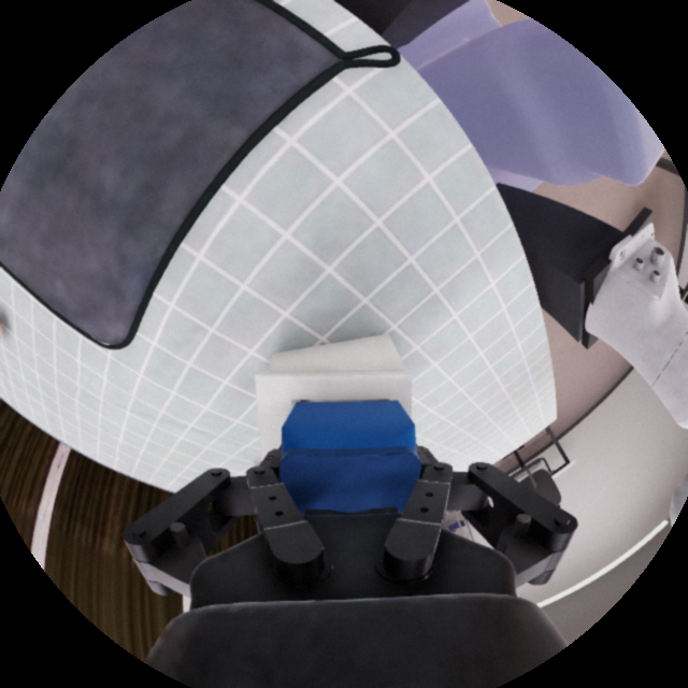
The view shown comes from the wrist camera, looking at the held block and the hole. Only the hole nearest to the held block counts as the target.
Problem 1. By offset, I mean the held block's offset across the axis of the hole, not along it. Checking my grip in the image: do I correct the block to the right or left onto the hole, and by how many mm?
Left, 4.6 mm

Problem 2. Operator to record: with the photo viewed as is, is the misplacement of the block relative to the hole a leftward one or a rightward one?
Rightward

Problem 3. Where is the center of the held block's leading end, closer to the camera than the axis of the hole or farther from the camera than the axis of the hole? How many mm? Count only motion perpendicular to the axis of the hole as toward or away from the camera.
4.1 mm closer

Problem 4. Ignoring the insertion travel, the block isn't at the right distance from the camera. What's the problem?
It's too close to the camera.

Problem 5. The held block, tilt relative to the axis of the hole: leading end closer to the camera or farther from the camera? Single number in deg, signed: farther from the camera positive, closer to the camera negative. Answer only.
-4

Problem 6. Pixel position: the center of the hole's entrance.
(340, 446)

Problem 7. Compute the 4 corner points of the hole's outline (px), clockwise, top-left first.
(291, 399), (390, 399), (388, 487), (297, 484)

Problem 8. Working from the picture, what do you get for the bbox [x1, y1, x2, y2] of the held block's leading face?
[295, 399, 398, 486]

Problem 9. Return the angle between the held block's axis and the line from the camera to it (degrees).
28

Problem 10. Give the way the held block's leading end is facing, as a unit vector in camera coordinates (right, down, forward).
[0.00, -0.08, 1.00]

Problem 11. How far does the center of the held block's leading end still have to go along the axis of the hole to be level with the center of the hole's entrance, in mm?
9.6 mm

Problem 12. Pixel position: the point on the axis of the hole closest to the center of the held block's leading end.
(339, 452)

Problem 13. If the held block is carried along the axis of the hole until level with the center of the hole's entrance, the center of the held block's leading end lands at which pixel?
(348, 442)

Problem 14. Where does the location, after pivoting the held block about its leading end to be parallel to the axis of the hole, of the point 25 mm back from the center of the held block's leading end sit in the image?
(344, 465)
